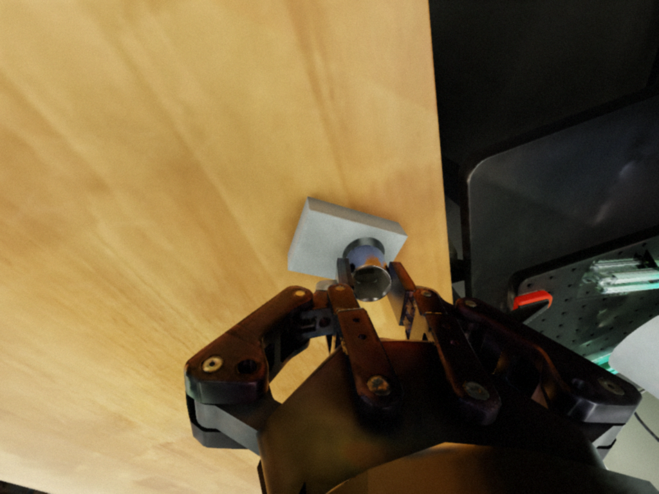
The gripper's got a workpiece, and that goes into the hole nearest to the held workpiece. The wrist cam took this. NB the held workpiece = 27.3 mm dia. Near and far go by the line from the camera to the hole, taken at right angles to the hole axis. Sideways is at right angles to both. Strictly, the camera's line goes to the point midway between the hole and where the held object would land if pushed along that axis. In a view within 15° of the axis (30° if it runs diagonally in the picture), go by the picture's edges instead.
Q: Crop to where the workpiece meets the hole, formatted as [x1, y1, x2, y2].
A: [320, 220, 420, 320]
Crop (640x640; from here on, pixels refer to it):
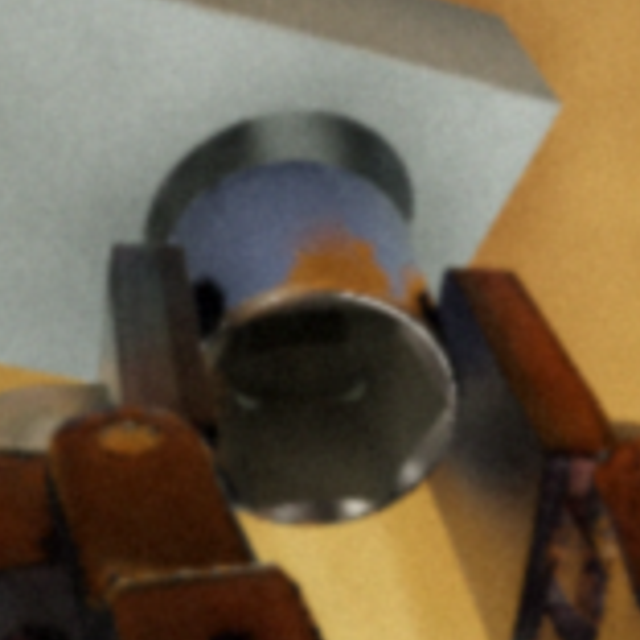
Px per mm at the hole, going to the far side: 7.2
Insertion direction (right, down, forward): [-0.13, -0.56, 0.82]
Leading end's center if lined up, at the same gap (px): [289, 252]
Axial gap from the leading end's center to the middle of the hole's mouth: 4.5 mm
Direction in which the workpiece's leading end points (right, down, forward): [0.01, -0.46, 0.89]
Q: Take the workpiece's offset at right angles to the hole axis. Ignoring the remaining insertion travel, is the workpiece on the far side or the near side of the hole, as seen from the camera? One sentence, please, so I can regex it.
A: It is on the far side.
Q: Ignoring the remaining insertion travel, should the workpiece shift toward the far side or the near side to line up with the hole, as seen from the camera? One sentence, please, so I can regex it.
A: It should shift toward the near side.
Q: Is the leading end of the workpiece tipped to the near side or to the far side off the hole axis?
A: Far side
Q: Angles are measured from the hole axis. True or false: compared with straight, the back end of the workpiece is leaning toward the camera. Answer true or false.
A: true
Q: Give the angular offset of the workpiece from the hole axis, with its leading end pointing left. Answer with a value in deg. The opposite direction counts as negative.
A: -5
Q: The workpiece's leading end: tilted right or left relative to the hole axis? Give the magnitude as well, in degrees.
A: Right, 5 degrees
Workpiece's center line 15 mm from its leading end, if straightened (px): [320, 354]
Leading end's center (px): [286, 264]
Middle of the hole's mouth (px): [279, 227]
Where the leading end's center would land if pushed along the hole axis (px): [276, 239]
